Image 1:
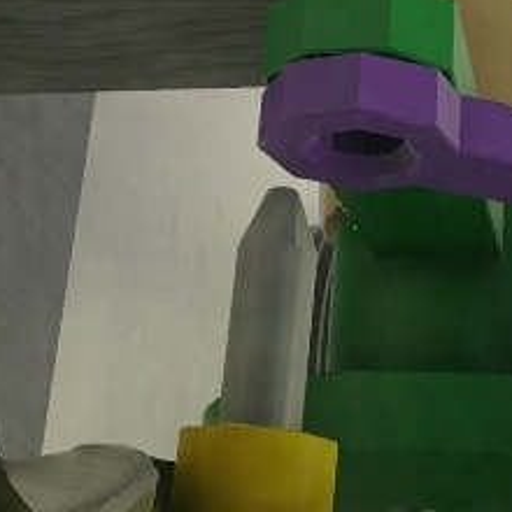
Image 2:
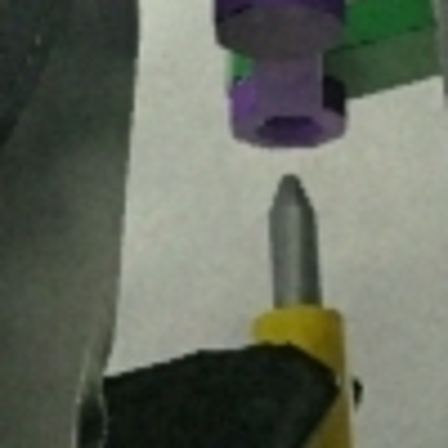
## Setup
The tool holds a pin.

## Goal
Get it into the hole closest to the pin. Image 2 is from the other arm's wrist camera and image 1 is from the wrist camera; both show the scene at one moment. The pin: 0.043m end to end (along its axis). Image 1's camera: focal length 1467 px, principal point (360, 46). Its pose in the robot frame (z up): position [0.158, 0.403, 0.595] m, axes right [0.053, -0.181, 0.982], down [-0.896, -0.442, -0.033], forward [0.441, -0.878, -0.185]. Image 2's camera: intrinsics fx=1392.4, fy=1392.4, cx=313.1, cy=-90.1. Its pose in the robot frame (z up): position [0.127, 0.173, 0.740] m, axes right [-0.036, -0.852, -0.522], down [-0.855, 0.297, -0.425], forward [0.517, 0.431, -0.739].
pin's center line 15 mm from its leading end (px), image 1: (266, 355)
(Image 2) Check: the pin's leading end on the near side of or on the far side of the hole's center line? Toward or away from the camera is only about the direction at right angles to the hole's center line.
far side
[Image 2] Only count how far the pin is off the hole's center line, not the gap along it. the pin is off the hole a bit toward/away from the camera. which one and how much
away, 7.2 mm
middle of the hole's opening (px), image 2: (288, 128)
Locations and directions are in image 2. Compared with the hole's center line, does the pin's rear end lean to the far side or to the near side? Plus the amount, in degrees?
0 deg
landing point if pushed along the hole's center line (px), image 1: (288, 138)
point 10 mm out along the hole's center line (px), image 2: (291, 191)
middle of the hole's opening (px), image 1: (360, 153)
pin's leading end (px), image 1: (283, 189)
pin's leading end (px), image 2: (289, 176)
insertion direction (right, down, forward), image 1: [0.06, -0.90, 0.44]
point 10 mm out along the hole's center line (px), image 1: (353, 256)
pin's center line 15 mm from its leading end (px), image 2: (295, 271)
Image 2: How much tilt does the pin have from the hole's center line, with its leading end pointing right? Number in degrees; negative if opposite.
-2
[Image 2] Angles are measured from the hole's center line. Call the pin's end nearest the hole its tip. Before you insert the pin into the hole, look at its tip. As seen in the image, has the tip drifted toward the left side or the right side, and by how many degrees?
The left side, 2 degrees
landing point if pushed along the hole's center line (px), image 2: (288, 145)
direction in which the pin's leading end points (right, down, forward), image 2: [-0.07, -0.86, 0.51]
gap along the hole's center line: 5.0 mm
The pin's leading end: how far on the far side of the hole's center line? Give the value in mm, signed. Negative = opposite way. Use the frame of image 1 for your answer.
-2.4
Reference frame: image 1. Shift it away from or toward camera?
Away
